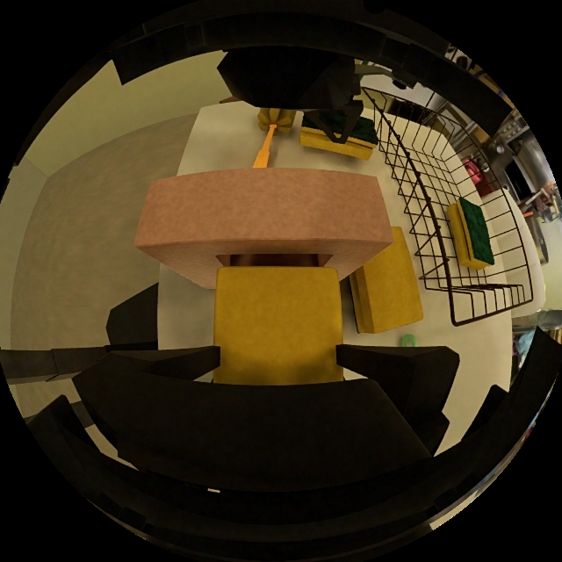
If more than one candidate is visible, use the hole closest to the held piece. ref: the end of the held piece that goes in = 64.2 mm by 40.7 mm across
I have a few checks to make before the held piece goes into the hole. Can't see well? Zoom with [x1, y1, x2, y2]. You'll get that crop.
[150, 240, 360, 450]
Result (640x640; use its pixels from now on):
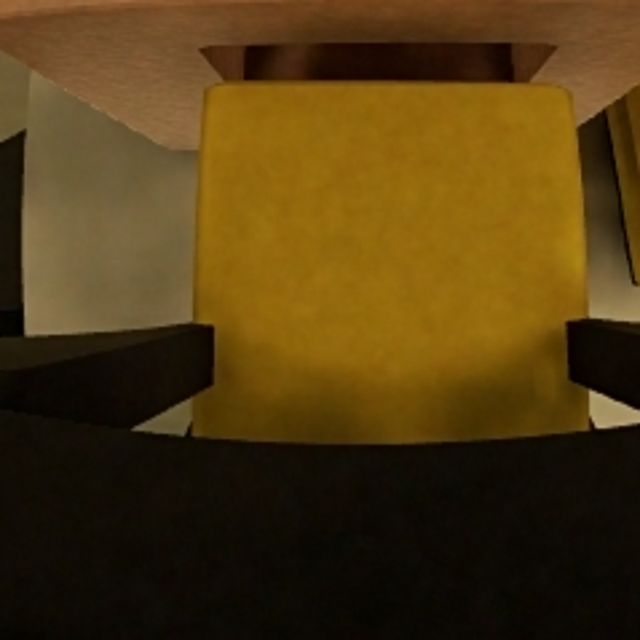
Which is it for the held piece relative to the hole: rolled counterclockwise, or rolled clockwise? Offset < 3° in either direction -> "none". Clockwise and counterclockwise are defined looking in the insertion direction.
none
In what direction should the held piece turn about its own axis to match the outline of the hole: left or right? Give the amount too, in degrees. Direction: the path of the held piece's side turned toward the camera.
0°
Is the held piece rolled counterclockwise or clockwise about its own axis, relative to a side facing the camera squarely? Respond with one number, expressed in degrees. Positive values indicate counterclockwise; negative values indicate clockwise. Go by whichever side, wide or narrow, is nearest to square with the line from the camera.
-1
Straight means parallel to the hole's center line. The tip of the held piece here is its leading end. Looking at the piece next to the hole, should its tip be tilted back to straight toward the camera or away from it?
Its tip should be tilted back toward the camera.
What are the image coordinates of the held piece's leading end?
(387,112)
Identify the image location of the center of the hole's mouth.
(378,77)
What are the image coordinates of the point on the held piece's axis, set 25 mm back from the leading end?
(388,238)
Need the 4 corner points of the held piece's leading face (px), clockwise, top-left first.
(205,77), (570,77), (521,138), (250,138)
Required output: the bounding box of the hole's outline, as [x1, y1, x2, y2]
[195, 43, 561, 104]
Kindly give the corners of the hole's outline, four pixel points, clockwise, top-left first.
(195,46), (561,43), (512,101), (243,104)
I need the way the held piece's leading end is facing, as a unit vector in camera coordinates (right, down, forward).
[-0.01, -0.96, 0.29]
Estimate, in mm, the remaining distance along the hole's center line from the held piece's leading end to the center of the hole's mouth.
7.8 mm
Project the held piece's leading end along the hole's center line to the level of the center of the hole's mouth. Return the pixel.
(386,74)
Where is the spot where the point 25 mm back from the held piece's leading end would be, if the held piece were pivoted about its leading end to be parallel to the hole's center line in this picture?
(389,239)
